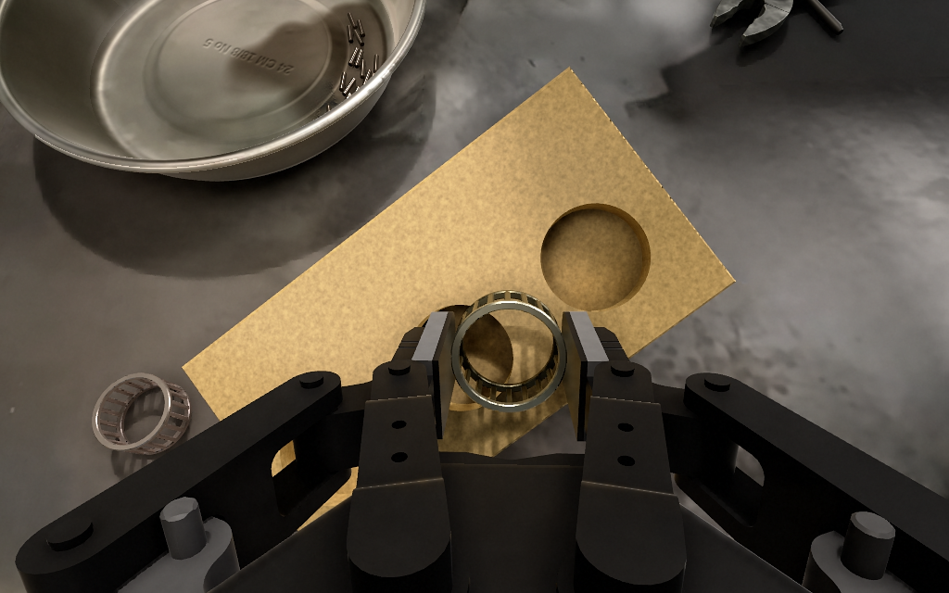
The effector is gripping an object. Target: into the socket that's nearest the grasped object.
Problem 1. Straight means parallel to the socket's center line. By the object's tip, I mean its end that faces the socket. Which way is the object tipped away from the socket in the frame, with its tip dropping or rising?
rising
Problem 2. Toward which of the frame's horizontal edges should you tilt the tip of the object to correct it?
Toward the bottom edge
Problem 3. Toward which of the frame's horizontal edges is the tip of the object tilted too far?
Toward the top edge
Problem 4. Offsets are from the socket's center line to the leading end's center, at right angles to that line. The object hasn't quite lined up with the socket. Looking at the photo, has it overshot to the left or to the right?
It has overshot to the right.
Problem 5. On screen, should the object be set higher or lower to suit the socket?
lower
